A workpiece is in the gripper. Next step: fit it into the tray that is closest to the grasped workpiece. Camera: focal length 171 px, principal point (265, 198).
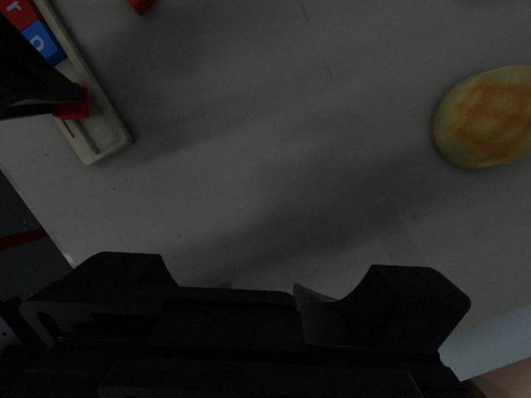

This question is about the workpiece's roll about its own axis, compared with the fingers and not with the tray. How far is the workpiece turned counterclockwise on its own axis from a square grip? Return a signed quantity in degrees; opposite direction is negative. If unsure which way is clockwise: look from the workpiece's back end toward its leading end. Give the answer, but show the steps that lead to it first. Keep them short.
Across its leading end, its midline runs from (73, 89) to (76, 119)
Square in the fingers, that would run from (70, 89) to (79, 118)
So it's rolled about 15° clockwise
Answer: -15
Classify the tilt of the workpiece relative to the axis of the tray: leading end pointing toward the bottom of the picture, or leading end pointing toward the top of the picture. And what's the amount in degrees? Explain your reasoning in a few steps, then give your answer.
Leading end at (75, 104)
10 mm back along its center line: (63, 99)
If it were straight, that would be at (64, 100)
The difference has a component of 1.1 px toward the top of the picture
At about 1.03 px/mm, that's 1.1 / 1.03 = 1.1 mm
Its back end leans asin(1.1 / 10) = 6° that way, so its leading end points toward the bottom of the picture
Answer: Down, 6 degrees
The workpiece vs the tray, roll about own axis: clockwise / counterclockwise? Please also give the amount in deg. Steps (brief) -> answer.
Across its leading end, its midline runs from (73, 89) to (76, 119)
Matched to the tray, that would run from (68, 90) to (81, 117)
So it's rolled about 24° clockwise
Answer: Clockwise, 24 degrees
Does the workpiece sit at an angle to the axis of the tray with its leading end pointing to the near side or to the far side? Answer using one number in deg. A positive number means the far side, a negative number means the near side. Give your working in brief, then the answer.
Leading end at (75, 104)
10 mm back along its center line: (63, 99)
If it were straight, that would be at (64, 100)
The difference has a component of 1.0 px to the far side
At about 1.04 px/mm, that's 1.0 / 1.04 = 1.0 mm
Its back end leans asin(1.0 / 10) = 6° that way, so its leading end points to the near side
Answer: -6
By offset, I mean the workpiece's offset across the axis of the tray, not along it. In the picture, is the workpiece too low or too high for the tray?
It's too low in the picture.
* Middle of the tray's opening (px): (80, 104)
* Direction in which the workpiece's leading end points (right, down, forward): [0.07, -0.03, 1.00]
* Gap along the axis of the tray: 3.3 mm
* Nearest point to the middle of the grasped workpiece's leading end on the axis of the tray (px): (76, 103)
